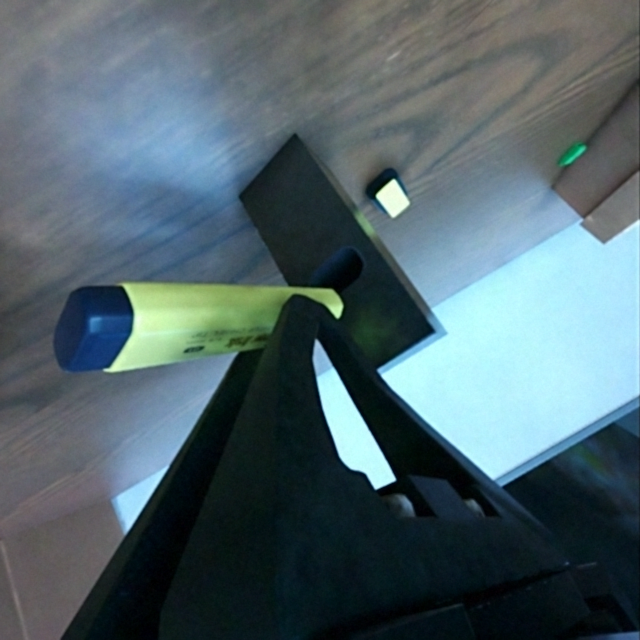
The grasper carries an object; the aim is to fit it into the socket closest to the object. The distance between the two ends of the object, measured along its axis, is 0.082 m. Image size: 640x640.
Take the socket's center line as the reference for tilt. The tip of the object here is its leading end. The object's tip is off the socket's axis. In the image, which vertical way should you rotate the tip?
Down

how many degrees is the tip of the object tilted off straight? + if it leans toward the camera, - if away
+3°

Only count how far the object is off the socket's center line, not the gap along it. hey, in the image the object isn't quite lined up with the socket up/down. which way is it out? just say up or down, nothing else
down

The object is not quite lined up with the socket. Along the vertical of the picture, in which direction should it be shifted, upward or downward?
Upward
